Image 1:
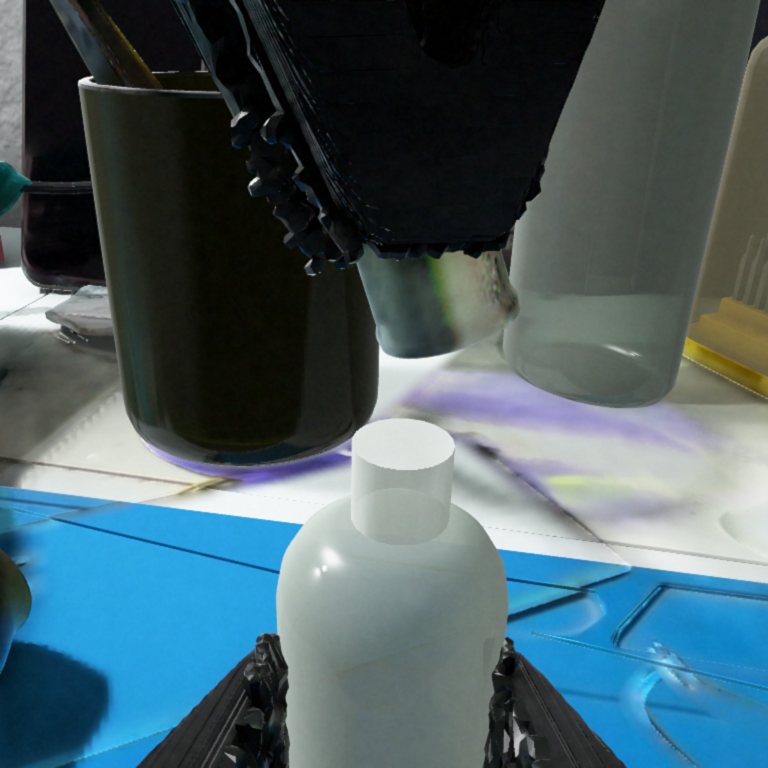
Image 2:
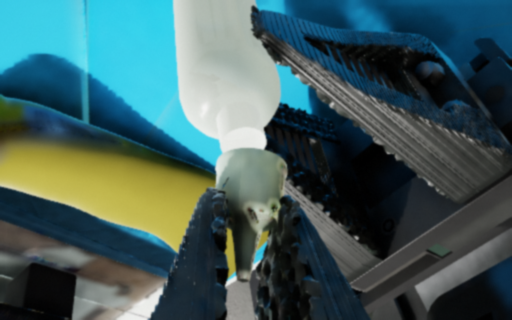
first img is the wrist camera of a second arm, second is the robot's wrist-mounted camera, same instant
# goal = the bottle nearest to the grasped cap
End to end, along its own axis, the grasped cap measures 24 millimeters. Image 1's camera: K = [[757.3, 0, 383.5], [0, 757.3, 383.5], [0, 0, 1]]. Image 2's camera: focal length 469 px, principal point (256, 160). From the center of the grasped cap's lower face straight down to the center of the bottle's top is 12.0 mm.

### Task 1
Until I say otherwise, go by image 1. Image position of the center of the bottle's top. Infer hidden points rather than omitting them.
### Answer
(403, 442)
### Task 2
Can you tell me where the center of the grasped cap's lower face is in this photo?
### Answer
(449, 325)
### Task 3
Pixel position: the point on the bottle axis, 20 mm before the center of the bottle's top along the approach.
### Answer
(410, 256)
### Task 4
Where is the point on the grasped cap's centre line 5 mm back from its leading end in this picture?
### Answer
(435, 280)
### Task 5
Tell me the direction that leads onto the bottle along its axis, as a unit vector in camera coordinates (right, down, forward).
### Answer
[-0.02, 0.90, 0.43]
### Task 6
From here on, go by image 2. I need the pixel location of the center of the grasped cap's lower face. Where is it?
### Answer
(251, 166)
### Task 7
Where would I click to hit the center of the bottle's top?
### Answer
(243, 144)
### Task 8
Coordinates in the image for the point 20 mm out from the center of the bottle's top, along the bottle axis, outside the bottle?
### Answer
(257, 212)
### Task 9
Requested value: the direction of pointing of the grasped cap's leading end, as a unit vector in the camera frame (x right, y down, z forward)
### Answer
[0.07, -0.87, 0.49]
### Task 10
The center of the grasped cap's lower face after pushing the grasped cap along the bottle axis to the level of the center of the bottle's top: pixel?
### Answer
(243, 127)
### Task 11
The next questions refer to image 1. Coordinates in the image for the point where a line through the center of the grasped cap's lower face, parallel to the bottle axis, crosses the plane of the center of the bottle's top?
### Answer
(442, 428)
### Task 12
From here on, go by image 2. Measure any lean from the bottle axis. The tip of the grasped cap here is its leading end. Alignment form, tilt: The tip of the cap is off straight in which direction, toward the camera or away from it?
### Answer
The tip is off straight by 13° toward the camera.
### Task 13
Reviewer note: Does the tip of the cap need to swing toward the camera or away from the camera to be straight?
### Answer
The tip needs to swing 13° away from the camera.
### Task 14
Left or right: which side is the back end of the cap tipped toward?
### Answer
Left
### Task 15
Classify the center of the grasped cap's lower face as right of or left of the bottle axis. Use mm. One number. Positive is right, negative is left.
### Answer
0.8
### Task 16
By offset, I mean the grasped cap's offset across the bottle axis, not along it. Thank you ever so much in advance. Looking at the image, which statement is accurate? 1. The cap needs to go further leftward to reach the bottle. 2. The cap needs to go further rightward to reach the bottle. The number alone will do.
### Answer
1
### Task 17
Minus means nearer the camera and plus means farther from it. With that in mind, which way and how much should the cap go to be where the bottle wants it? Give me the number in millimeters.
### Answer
+5.3 mm
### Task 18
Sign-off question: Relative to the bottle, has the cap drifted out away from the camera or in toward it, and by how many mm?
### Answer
In toward the camera, 5.3 mm
